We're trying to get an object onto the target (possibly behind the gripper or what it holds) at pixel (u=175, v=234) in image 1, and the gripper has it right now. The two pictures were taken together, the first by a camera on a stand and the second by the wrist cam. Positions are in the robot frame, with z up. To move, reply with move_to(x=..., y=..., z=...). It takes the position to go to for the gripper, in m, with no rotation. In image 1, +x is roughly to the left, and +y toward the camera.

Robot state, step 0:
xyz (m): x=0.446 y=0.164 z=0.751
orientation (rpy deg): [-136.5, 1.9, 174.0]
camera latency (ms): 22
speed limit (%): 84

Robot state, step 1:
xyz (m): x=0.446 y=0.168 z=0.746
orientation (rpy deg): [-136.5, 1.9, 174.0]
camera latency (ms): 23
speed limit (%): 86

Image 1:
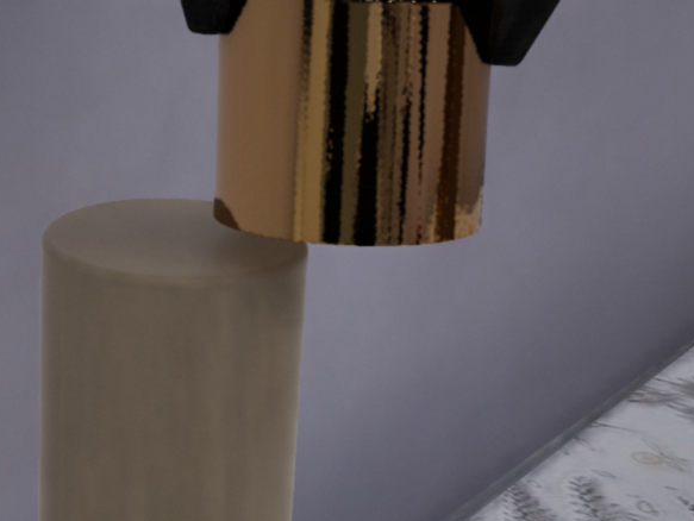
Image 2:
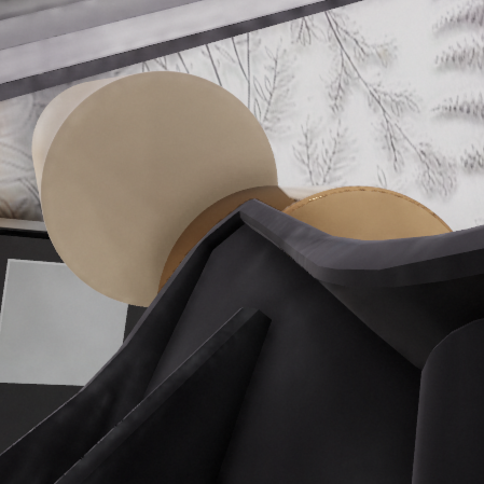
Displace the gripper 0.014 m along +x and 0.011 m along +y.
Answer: move_to(x=0.460, y=0.179, z=0.746)
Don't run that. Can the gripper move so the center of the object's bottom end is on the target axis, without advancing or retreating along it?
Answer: move_to(x=0.473, y=0.162, z=0.746)
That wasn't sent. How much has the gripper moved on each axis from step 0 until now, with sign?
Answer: x=0.000 y=0.004 z=-0.005
